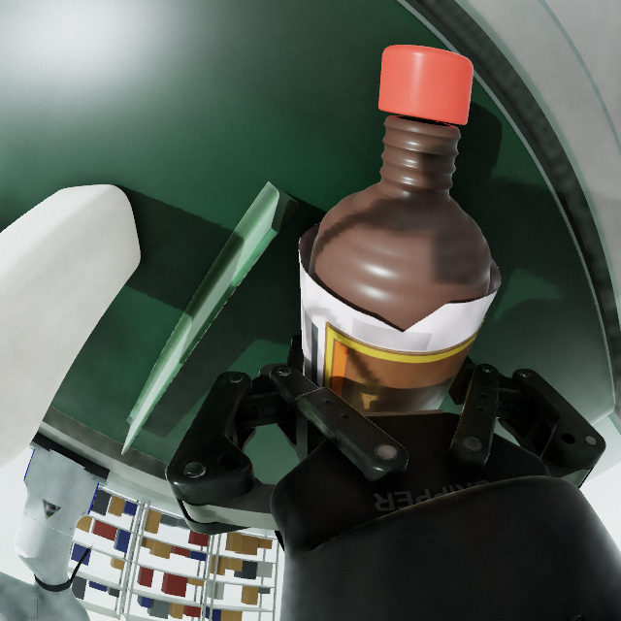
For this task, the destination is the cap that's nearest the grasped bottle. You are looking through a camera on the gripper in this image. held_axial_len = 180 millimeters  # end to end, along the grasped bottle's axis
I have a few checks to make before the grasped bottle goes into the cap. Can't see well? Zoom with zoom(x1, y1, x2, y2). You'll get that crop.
zoom(300, 80, 550, 330)
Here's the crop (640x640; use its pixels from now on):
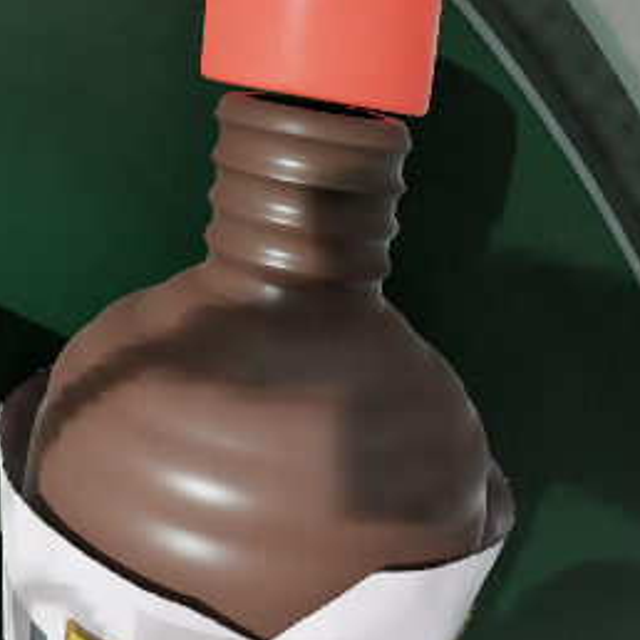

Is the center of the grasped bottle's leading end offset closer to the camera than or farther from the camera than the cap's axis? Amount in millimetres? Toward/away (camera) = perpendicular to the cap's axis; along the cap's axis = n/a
Hard to tell from this view: somewhere between 18 mm closer and 8 mm farther. A closer look or another angle would help.

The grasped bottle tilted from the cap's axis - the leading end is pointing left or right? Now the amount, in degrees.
0°

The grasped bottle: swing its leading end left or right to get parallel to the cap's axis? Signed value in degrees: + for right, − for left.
0

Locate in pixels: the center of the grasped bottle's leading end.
(316, 105)

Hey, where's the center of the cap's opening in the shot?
(314, 91)

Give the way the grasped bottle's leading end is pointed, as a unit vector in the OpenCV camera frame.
[0.00, -0.76, -0.65]

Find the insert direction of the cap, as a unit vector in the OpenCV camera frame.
[0.01, -0.76, -0.66]

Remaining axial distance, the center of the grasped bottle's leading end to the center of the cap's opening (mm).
2 mm

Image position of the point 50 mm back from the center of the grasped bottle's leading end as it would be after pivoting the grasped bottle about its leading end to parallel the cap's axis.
(260, 453)

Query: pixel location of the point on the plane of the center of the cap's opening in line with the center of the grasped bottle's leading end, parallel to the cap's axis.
(317, 92)

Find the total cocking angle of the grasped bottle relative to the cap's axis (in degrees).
0°
